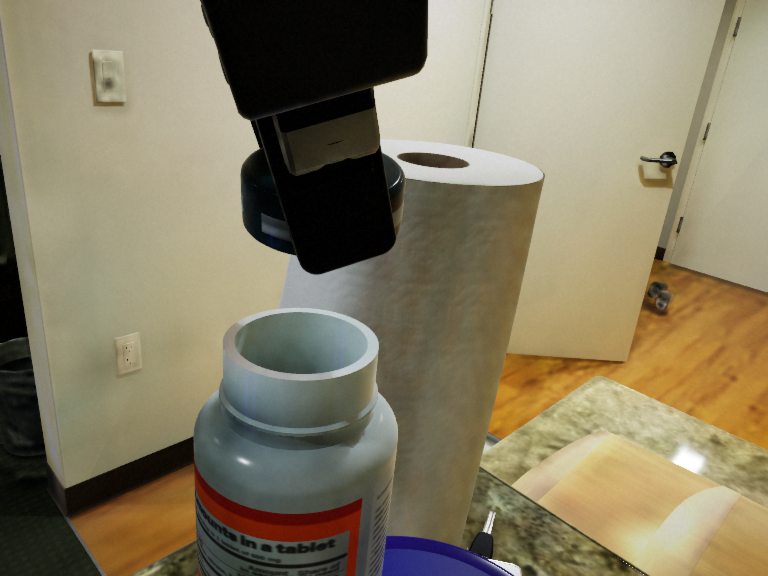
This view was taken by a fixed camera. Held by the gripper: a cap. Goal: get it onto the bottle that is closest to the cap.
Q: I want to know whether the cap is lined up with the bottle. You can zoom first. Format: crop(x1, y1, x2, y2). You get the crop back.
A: crop(90, 140, 430, 480)
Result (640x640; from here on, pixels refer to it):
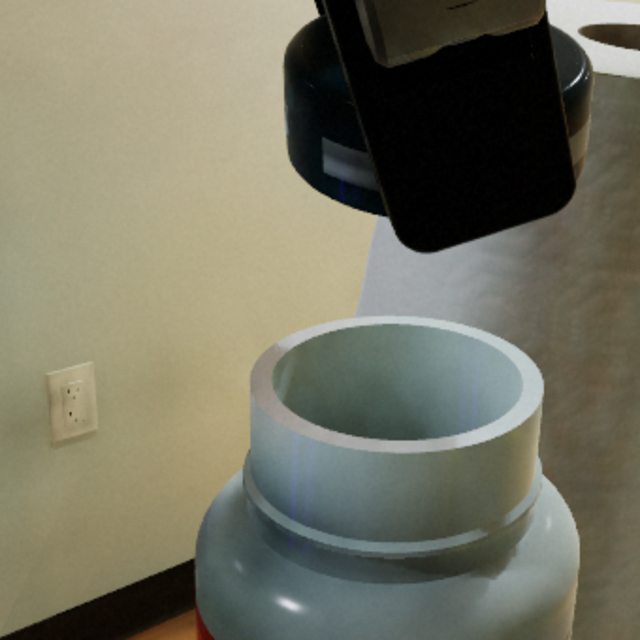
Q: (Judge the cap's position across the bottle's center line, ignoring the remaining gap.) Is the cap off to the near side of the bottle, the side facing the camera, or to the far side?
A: far
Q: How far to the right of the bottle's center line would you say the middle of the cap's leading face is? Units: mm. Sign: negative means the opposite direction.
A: +3.5
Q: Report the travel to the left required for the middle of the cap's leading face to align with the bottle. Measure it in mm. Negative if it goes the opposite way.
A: +3.5
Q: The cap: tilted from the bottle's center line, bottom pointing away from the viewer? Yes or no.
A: yes
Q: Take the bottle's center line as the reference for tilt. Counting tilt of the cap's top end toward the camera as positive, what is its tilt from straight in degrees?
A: 11°
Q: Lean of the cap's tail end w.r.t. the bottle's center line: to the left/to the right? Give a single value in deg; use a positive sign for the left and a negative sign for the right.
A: +1
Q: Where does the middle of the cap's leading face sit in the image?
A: (438, 149)
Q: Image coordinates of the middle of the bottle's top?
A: (399, 376)
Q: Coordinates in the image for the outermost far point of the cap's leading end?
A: (439, 87)
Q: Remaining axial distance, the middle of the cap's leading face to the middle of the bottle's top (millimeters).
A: 24.4 mm
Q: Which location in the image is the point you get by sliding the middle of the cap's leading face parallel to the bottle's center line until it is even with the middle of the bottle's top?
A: (429, 316)
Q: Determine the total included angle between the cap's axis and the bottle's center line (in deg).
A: 11 degrees
